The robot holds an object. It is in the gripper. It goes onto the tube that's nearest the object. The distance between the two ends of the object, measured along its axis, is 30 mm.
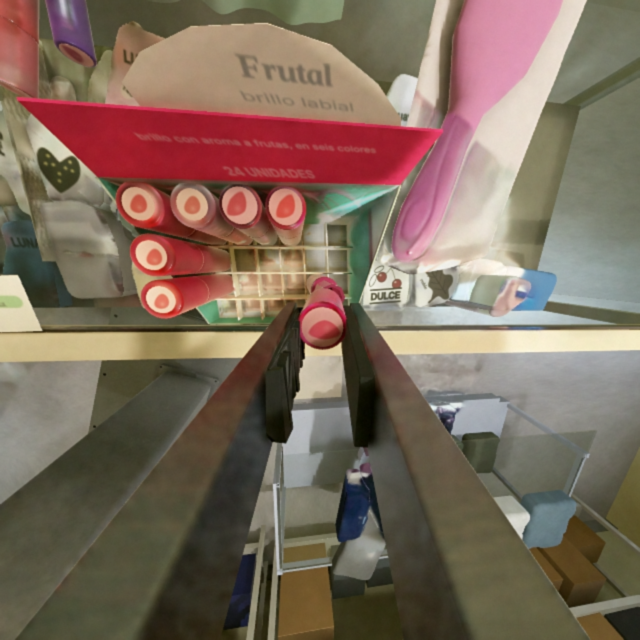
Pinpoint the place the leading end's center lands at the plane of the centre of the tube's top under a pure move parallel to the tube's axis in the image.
x=322, y=304
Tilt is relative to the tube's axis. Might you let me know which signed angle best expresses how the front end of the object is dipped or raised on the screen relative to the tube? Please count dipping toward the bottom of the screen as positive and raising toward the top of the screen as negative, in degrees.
-3°
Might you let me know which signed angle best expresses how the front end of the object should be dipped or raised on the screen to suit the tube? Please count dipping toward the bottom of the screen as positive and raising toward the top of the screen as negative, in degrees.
+3°
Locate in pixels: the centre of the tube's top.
x=332, y=297
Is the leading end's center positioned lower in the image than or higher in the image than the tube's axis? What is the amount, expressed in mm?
lower, 3.6 mm
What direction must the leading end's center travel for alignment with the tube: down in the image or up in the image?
up
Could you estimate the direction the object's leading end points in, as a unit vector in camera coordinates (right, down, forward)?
[0.03, -0.29, 0.96]
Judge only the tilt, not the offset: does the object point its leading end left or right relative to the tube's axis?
right
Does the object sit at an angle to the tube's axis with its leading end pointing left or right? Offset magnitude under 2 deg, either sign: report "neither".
right
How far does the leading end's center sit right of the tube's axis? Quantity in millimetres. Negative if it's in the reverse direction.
-4.6
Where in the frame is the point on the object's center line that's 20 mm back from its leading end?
x=322, y=318
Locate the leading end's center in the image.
x=323, y=306
